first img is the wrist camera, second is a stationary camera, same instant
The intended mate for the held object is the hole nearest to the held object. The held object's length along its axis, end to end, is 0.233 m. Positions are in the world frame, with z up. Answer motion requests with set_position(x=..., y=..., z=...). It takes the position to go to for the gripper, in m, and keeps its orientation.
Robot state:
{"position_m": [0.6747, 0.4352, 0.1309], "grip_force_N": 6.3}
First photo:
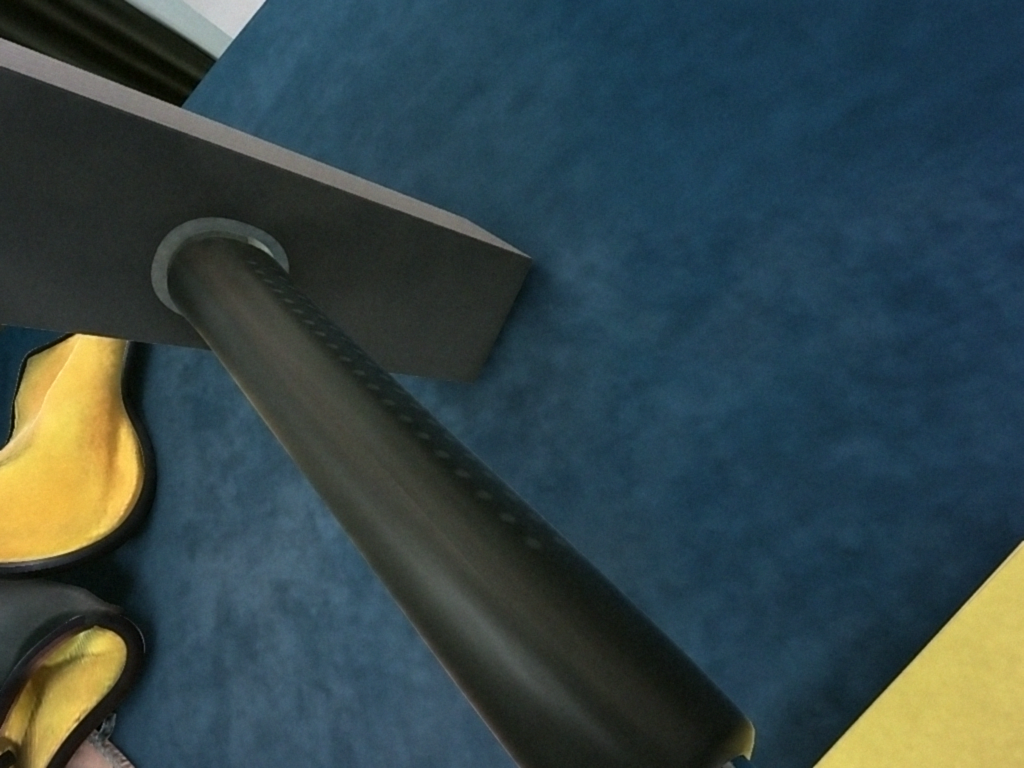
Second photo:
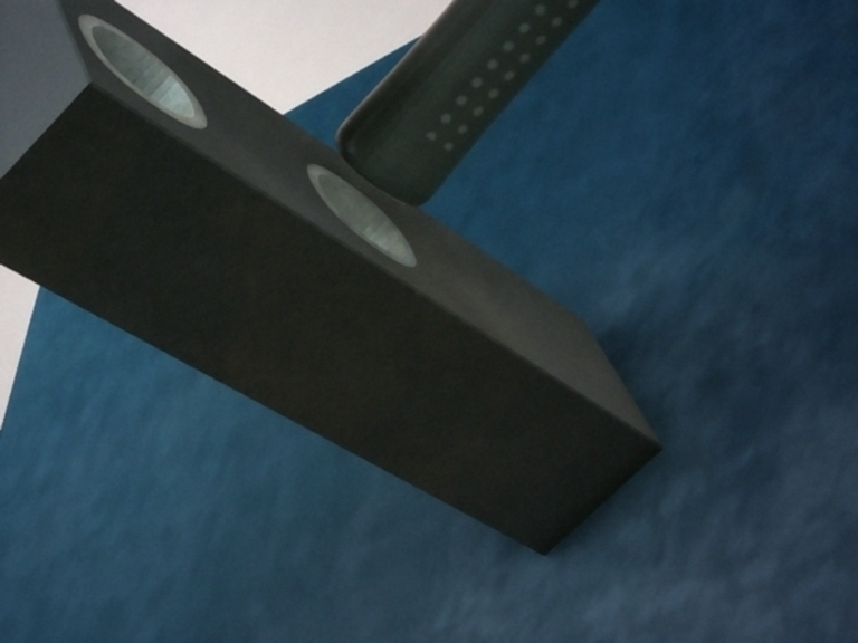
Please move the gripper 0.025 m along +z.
set_position(x=0.6747, y=0.4352, z=0.1559)
